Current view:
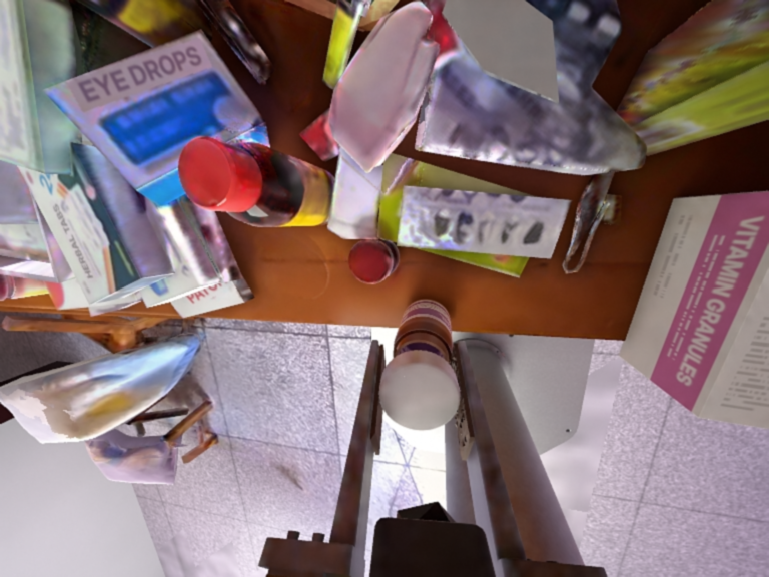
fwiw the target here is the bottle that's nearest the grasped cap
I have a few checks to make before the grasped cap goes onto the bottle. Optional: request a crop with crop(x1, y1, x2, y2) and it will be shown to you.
crop(360, 330, 480, 450)
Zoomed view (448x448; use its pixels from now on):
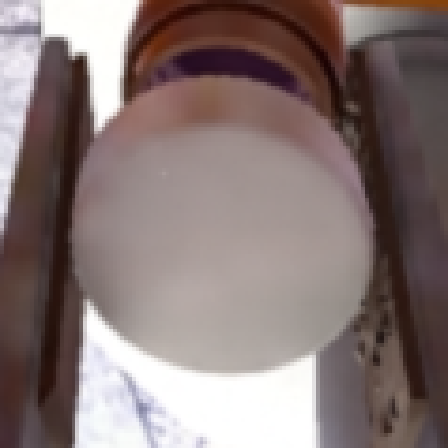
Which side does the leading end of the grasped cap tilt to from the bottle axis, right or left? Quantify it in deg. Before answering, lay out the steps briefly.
Leading end at (218, 202)
10 mm back along its center line: (220, 251)
If it were straight, that would be at (211, 252)
The difference has a component of 8.9 px right
At about 8.44 px/mm, that's 8.9 / 8.44 = 1.1 mm
Its rear end leans asin(1.1 / 10) = 6° that way, so its leading end points left
So: left, 6 degrees
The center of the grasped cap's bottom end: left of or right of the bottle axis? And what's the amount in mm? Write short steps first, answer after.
Leading end at (218, 202), bottle at (225, 132)
Gap along the axis ≈ 17.5 mm
Pushed straight on, it lands at (227, 130)
Its miss has a component of 1.5 px right
Scale that way ≈ 6.9 px/mm
Offset = 1.5 / 6.9 = 0.2 mm
So: right, 0.2 mm
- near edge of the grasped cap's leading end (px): (233, 75)
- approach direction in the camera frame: [0.20, -0.26, 0.94]
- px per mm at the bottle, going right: 6.9
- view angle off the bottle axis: 32 degrees
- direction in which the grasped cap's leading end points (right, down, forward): [0.09, -0.25, 0.96]
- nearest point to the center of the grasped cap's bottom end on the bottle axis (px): (216, 203)
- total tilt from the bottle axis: 6 degrees
